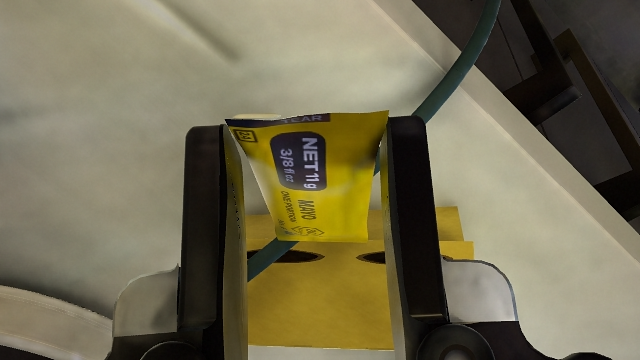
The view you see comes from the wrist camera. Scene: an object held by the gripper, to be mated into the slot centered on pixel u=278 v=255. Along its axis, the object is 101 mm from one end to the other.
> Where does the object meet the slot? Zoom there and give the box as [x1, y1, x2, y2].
[180, 40, 500, 360]
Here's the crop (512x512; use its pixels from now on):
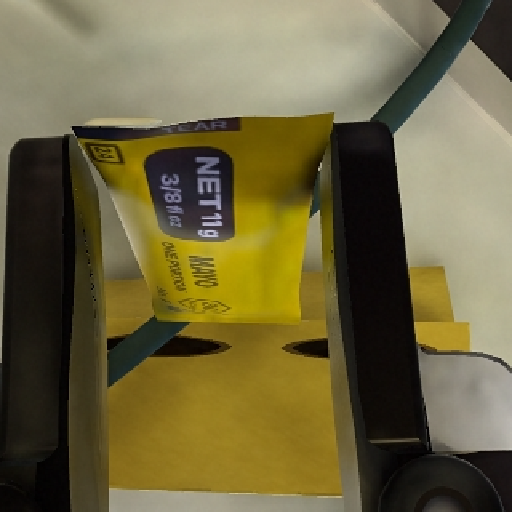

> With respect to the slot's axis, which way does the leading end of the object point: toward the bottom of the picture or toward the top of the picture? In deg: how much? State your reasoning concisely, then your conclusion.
Leading end at [228, 321]
50 mm back along its center line: [219, 248]
If it were straight, that would be at [188, 264]
The difference has a component of 14.9 px toward the top of the picture
At about 6.17 px/mm, that's 14.9 / 6.17 = 2.4 mm
Its back end leans asin(2.4 / 50) = 3° that way, so its leading end points toward the bottom of the picture
=> down, 3°
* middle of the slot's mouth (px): [157, 344]

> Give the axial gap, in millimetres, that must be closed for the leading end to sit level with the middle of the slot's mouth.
Hard to tell from nearly end-on: roughly 13 to 38 mm. A look from the side would help.
